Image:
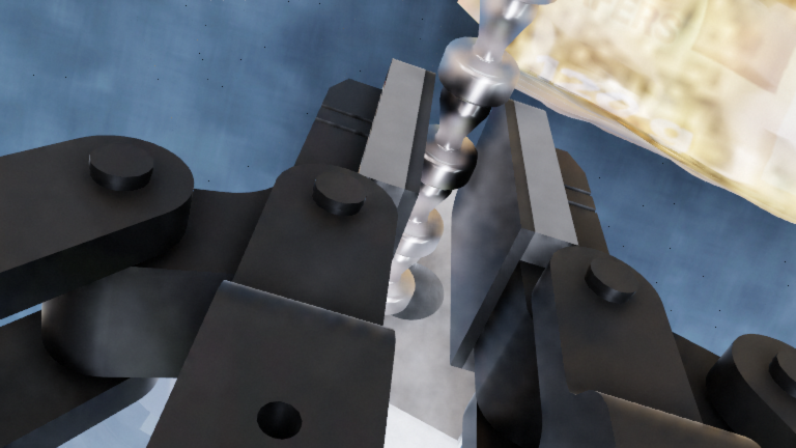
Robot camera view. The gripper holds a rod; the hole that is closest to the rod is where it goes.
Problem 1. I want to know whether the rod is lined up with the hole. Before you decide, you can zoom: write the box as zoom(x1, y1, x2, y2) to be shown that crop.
zoom(200, 90, 510, 400)
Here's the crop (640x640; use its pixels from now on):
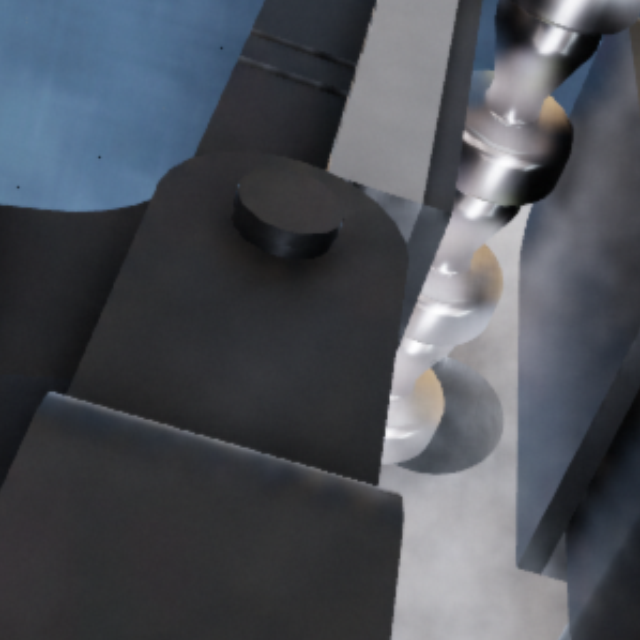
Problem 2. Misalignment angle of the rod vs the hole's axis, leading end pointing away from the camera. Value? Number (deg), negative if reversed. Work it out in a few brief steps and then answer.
Leading end at (373, 418)
30 mm back along its center line: (481, 174)
If it were straight, that would be at (422, 178)
The difference has a component of 20.5 px away from the camera
At about 8.86 px/mm, that's 20.5 / 8.86 = 2.3 mm
Its back end leans asin(2.3 / 30) = 4° that way, so its leading end points toward the camera
So: -4
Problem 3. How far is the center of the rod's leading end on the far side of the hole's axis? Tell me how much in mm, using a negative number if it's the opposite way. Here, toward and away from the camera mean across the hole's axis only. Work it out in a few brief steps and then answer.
Leading end at (373, 418), hole at (429, 411)
Gap along the axis ≈ 2.6 mm
Pushed straight in, it lands at (369, 436)
Its miss has a component of 37.1 px toward the camera
Scale that way ≈ 8.57 px/mm
Offset = 37.1 / 8.57 = 4.3 mm
So: -4.3
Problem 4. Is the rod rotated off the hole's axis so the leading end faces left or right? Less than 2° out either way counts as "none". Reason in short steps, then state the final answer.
Leading end at (373, 418)
30 mm back along its center line: (481, 174)
If it were straight, that would be at (422, 178)
The difference has a component of 57.1 px right
At about 13.17 px/mm, that's 57.1 / 13.17 = 4.3 mm
Its back end leans asin(4.3 / 30) = 8° that way, so its leading end points left
So: left
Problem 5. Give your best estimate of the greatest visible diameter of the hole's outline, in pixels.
152
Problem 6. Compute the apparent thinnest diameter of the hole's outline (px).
119
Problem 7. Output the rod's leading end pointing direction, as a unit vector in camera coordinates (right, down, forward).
[-0.29, 0.69, 0.66]
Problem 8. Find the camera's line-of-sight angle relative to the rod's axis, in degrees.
43
